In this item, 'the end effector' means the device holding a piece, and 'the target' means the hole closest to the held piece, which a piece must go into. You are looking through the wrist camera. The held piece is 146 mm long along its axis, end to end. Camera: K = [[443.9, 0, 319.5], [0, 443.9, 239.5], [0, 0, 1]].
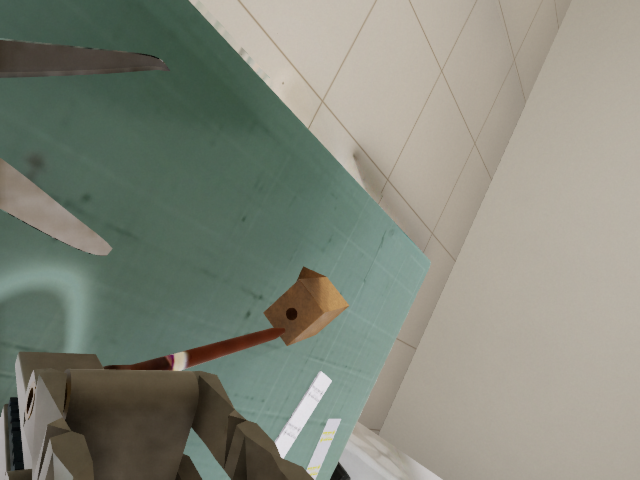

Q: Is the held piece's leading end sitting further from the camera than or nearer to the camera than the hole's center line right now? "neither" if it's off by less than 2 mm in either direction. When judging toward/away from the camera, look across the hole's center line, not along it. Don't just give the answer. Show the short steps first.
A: Leading end at [282, 330], hole at [291, 314]
Gap along the axis ≈ 10.8 mm
Pushed straight in, it lands at [290, 328]
Its miss has a component of 4.5 px further from the camera
Scale that way ≈ 1.48 px/mm
Offset = 4.5 / 1.48 = 3.0 mm
Answer: further
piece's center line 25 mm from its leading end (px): [262, 337]
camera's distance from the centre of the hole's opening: 27.4 cm
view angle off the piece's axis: 27°
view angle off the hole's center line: 26°
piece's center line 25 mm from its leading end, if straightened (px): [261, 337]
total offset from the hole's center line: 8.6 mm
